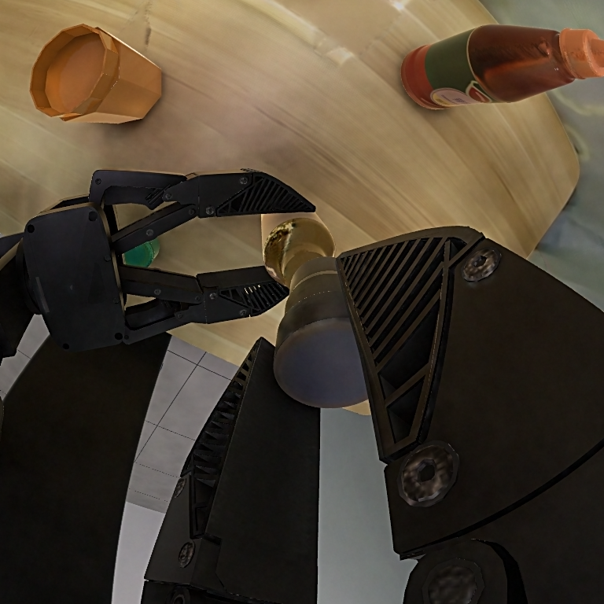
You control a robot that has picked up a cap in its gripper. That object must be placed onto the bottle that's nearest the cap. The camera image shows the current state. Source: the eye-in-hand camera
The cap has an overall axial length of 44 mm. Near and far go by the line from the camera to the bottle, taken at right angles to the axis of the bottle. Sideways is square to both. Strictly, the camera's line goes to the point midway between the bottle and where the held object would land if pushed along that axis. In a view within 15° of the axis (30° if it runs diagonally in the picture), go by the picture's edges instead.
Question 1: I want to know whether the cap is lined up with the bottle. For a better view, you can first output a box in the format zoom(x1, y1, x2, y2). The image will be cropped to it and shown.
zoom(210, 120, 490, 400)
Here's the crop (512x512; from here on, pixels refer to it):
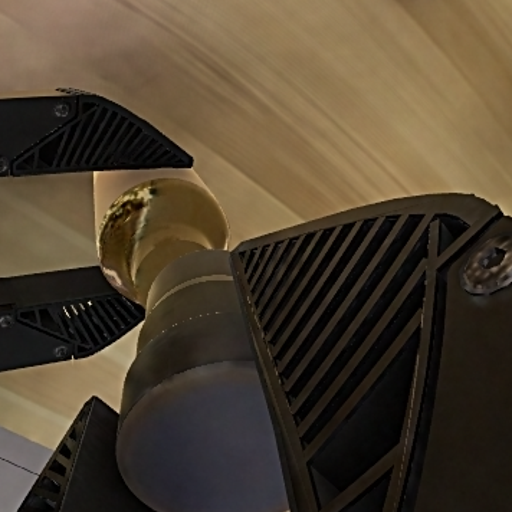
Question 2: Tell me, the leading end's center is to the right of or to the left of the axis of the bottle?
right
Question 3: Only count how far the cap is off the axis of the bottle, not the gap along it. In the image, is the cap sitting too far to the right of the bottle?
Yes
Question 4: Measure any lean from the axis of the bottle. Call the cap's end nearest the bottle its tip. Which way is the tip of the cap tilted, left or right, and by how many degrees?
Right, 7 degrees
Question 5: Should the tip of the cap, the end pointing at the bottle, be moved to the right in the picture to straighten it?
No
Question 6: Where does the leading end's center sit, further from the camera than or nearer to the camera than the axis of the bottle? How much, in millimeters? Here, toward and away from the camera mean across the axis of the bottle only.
nearer, 11.1 mm
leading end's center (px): [210, 306]
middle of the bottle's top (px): [178, 281]
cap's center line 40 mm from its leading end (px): [230, 434]
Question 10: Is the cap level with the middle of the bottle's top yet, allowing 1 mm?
no
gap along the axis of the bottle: 38.7 mm
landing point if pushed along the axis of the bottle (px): [181, 241]
